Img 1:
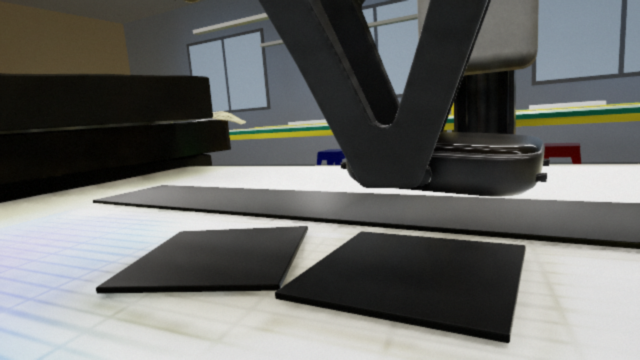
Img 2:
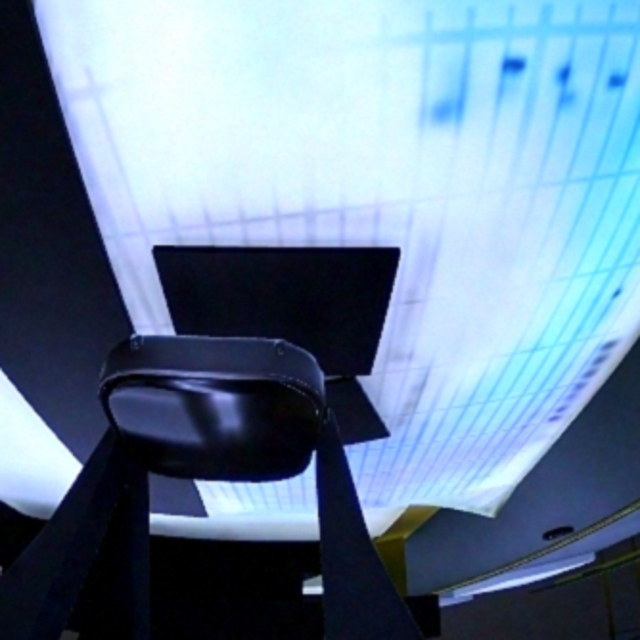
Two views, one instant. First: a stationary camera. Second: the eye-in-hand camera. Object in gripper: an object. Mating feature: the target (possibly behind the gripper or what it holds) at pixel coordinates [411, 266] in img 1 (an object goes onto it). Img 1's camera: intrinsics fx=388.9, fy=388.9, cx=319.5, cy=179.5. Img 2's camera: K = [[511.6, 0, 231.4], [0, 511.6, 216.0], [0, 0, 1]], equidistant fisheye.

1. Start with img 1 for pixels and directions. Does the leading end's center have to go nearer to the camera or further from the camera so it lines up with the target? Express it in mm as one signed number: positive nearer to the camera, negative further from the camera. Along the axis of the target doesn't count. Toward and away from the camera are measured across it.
10.9
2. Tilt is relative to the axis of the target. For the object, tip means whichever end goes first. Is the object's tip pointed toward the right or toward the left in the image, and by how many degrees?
Toward the left, 2.8°
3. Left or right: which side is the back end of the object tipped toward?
Right
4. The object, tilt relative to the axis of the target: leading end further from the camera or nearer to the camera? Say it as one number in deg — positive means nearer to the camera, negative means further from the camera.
-0.8
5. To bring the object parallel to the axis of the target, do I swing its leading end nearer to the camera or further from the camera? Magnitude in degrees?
0.8° nearer
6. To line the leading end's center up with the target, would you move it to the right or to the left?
Left
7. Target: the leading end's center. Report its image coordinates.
(442, 181)
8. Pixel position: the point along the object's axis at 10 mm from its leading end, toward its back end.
(443, 146)
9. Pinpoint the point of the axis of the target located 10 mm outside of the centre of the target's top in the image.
(409, 230)
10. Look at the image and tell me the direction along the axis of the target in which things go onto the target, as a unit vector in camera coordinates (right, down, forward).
[0.07, 0.98, 0.16]
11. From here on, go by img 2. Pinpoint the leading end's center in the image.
(217, 392)
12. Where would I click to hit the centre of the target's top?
(278, 325)
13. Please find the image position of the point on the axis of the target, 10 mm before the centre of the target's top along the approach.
(278, 361)
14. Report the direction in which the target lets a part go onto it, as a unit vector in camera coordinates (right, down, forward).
[0.06, -0.69, 0.72]
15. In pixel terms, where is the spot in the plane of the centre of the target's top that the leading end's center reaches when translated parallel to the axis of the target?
(224, 311)
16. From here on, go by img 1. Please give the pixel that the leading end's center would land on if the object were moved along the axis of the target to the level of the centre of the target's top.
(443, 252)
